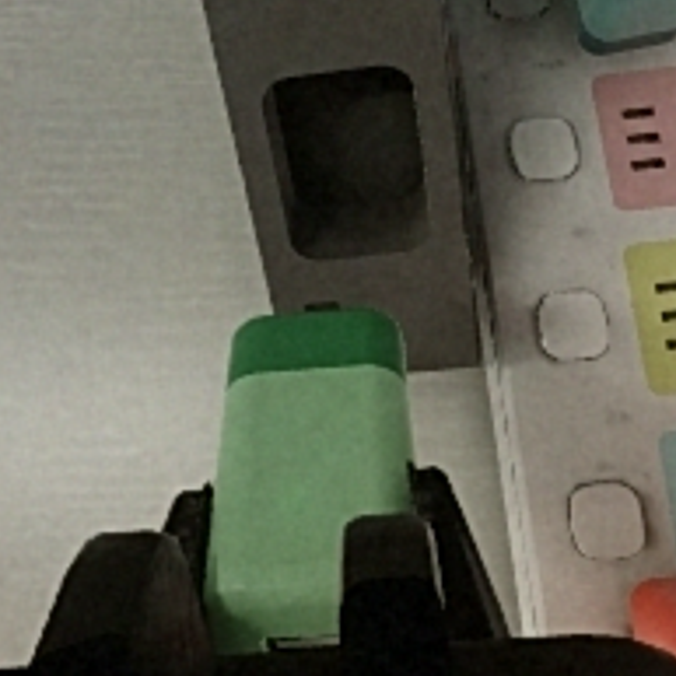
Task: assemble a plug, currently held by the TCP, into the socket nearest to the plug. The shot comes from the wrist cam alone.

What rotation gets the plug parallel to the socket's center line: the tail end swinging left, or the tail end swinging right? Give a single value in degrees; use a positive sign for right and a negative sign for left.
-0.8
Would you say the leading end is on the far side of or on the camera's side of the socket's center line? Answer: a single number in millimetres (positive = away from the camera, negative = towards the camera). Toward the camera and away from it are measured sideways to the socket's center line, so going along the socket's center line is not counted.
9
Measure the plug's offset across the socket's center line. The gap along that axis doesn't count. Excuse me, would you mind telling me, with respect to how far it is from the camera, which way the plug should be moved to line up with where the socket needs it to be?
Nearer the camera
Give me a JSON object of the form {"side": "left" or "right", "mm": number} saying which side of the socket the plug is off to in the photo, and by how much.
{"side": "left", "mm": 4}
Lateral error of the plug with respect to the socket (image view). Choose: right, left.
Left
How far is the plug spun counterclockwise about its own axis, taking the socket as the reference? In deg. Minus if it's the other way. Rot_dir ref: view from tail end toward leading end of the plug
-2.6
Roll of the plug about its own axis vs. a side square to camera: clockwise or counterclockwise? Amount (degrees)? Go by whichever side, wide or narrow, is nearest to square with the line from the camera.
5.8 degrees counterclockwise
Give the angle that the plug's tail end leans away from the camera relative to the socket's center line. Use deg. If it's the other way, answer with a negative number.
0.5
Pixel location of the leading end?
[326, 333]
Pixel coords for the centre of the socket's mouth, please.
[349, 168]
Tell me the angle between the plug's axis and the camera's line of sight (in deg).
42.6
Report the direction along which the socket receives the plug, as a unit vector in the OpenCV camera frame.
[0.04, -0.47, 0.88]
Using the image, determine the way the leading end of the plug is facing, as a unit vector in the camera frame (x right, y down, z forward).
[0.03, -0.48, 0.88]
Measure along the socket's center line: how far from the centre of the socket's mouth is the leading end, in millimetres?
38 mm
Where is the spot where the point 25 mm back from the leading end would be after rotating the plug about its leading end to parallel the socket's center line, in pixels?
[324, 448]
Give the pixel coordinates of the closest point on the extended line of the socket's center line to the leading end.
[352, 291]
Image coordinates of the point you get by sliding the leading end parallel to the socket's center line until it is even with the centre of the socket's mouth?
[327, 206]
